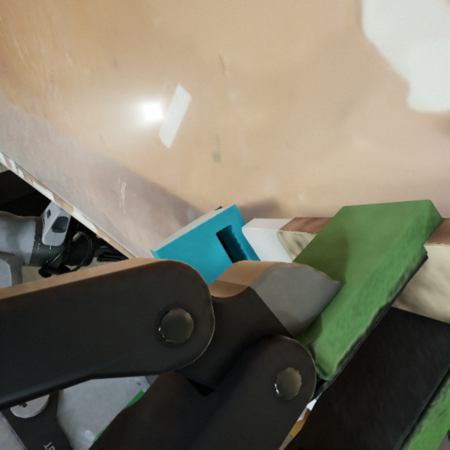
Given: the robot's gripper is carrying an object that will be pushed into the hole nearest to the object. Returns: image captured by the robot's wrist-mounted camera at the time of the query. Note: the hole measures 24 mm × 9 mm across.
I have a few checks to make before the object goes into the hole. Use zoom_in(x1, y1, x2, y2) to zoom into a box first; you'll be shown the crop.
zoom_in(200, 170, 330, 300)
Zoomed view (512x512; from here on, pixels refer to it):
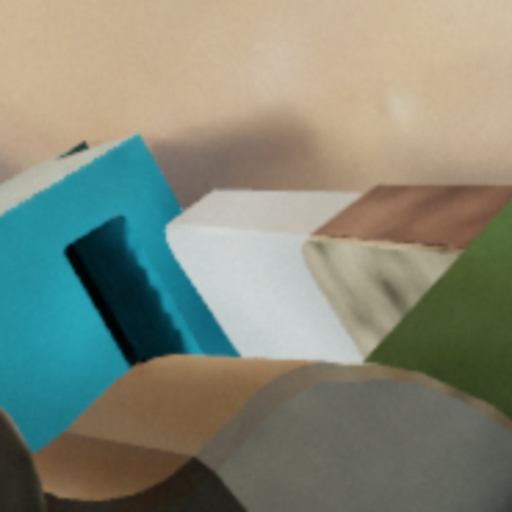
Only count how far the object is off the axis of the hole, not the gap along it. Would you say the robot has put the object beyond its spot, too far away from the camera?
Yes
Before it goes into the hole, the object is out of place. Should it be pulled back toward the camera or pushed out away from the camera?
Pulled back
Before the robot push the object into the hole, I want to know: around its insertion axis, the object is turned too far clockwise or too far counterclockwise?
Too far counterclockwise
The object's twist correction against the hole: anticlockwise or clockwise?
The twist correction is clockwise.
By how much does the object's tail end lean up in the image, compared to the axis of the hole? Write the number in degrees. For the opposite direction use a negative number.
-3
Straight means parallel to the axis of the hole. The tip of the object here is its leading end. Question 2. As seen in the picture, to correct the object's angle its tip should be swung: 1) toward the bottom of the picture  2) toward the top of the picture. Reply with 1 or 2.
1
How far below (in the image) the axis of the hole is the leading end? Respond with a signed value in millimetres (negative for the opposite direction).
-5
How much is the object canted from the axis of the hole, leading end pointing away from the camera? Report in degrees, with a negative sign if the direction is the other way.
-2
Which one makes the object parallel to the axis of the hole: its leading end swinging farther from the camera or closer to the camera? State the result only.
farther
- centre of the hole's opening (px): [140, 314]
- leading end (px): [228, 282]
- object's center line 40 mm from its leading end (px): [382, 311]
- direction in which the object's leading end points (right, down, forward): [-0.28, -0.02, 0.96]
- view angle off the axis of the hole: 17°
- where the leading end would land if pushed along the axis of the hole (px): [216, 282]
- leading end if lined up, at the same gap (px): [150, 315]
